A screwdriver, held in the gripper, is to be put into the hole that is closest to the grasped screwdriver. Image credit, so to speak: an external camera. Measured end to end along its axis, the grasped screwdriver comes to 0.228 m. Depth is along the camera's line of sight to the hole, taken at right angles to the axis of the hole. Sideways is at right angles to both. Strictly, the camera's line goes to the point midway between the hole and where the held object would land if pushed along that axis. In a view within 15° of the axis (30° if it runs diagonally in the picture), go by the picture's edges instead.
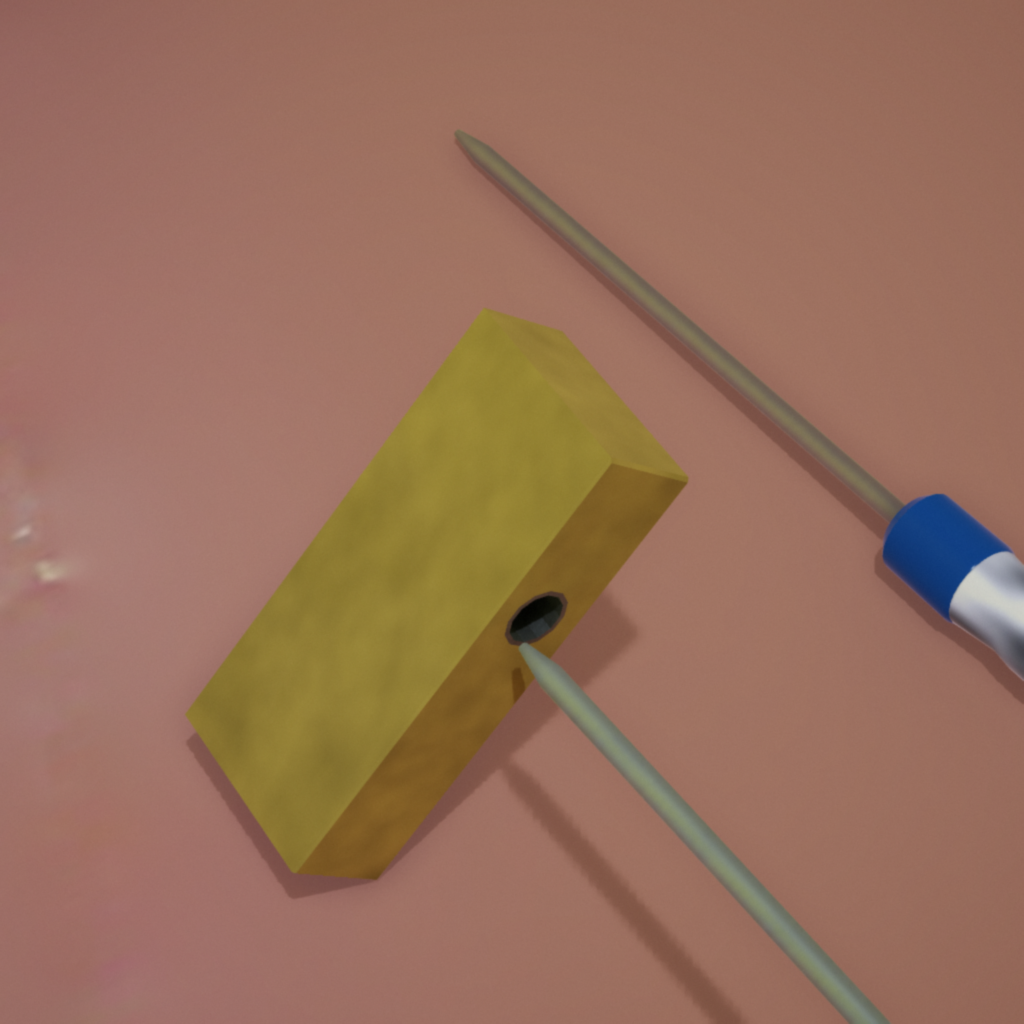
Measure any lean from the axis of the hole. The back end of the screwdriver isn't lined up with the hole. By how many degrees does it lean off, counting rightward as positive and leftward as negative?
+4°
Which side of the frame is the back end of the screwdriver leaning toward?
Right
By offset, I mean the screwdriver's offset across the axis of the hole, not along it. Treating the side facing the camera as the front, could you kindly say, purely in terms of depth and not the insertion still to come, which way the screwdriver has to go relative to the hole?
Toward the back
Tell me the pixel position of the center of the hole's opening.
(536, 618)
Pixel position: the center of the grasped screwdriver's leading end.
(522, 646)
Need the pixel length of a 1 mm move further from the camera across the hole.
3.6
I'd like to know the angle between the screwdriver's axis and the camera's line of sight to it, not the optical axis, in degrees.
58°
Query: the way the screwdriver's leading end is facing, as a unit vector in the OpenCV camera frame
[-0.57, -0.60, 0.56]
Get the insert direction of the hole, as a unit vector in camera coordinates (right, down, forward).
[-0.52, -0.65, 0.56]
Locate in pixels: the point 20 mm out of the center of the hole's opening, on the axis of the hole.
(609, 711)
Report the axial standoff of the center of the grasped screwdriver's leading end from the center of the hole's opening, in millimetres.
3.6 mm
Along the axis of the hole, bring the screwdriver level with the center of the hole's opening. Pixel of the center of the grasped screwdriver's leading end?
(510, 630)
